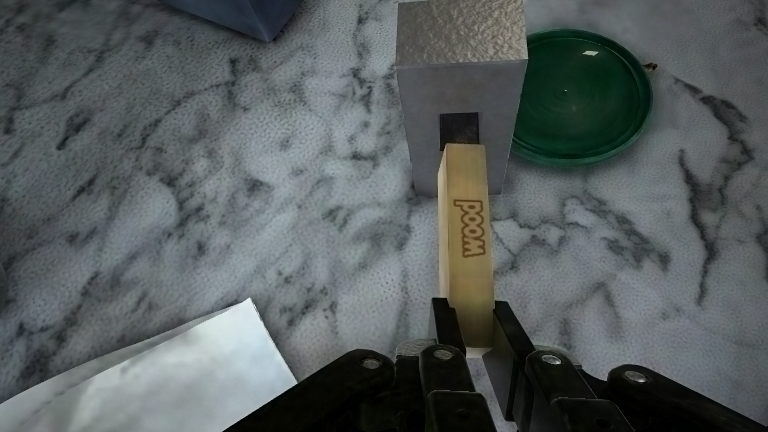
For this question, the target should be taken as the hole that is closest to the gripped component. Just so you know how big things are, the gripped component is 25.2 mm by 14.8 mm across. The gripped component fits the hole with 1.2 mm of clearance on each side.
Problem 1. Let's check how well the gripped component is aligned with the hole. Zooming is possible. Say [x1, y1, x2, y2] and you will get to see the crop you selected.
[280, 20, 610, 350]
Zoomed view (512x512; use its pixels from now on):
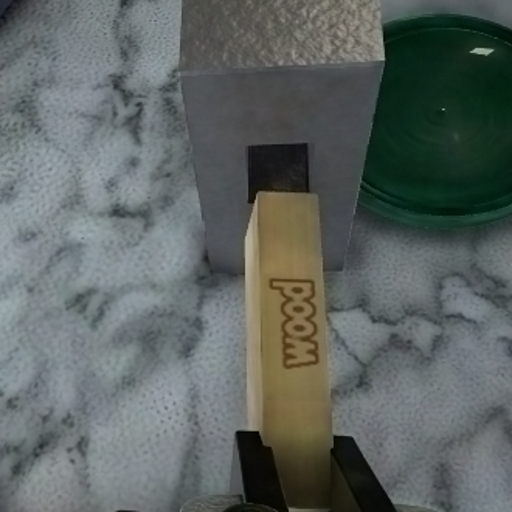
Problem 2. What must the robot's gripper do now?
Turn the gripped component 9° counterclockwise, as seen from its tail end. Then slide it straight in.
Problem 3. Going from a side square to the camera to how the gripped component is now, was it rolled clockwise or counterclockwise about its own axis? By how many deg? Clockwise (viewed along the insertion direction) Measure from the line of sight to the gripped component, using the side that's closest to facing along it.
11° clockwise
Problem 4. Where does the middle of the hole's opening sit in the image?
(279,175)
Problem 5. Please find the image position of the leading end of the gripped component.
(279,217)
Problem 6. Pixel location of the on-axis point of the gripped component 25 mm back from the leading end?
(282,307)
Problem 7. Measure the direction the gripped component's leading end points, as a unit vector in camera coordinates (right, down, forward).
[0.03, -0.92, 0.40]
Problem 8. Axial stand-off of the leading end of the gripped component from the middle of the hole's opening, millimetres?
12.3 mm
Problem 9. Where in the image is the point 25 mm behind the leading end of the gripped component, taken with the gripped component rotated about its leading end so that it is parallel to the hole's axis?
(280,306)
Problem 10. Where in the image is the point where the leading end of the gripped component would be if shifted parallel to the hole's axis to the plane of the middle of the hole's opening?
(278,176)
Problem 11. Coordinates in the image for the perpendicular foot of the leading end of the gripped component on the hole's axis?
(279,216)
